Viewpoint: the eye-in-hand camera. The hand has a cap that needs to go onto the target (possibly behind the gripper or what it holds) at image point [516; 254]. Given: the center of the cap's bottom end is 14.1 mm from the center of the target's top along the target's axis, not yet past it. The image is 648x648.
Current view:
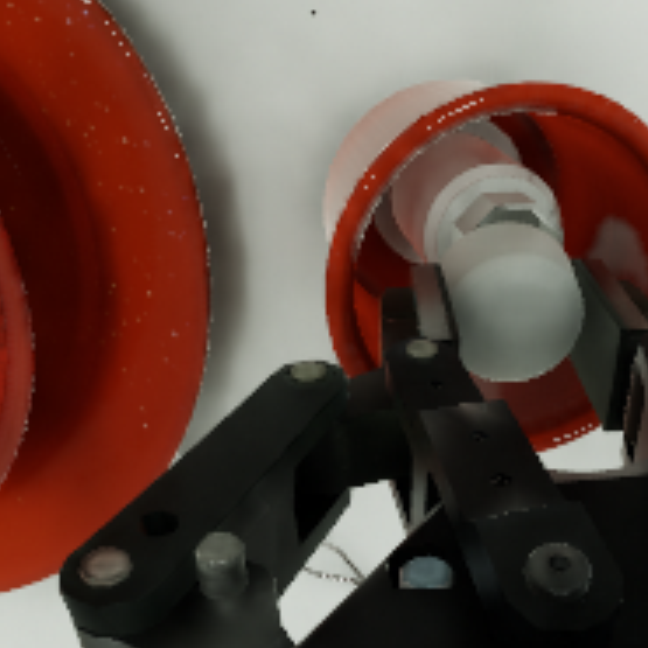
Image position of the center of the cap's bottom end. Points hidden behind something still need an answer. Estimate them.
[502, 290]
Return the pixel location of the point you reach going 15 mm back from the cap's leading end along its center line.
[515, 323]
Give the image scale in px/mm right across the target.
4.0
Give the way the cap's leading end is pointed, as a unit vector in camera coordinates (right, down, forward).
[0.01, -0.37, 0.93]
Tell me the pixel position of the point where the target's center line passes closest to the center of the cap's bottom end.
[536, 274]
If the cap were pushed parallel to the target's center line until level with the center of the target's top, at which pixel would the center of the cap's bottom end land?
[484, 269]
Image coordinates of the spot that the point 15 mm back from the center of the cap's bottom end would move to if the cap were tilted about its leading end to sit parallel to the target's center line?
[525, 316]
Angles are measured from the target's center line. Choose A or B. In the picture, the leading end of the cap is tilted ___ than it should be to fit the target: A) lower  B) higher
B
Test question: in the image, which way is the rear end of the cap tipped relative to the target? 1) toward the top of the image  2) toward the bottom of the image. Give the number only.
2
